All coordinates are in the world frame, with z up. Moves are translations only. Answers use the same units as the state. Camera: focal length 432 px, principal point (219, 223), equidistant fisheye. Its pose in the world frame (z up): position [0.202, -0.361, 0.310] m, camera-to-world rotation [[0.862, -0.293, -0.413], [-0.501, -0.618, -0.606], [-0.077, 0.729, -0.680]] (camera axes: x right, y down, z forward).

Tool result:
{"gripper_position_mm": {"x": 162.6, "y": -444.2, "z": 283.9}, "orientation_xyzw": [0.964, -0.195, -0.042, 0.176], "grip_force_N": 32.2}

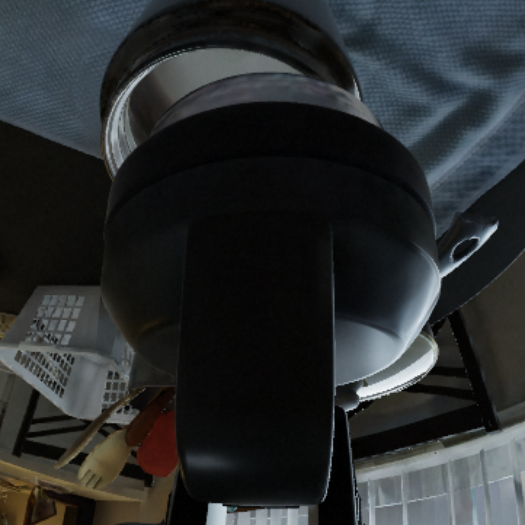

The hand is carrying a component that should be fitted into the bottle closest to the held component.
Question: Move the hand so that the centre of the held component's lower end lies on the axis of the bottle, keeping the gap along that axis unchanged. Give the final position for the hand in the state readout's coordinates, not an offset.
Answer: {"x": 151.3, "y": -439.2, "z": 283.9}

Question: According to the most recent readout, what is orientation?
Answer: [0.964, -0.195, -0.042, 0.176]

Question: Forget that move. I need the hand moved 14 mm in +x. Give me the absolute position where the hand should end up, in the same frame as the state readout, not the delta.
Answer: {"x": 176.6, "y": -444.2, "z": 283.9}
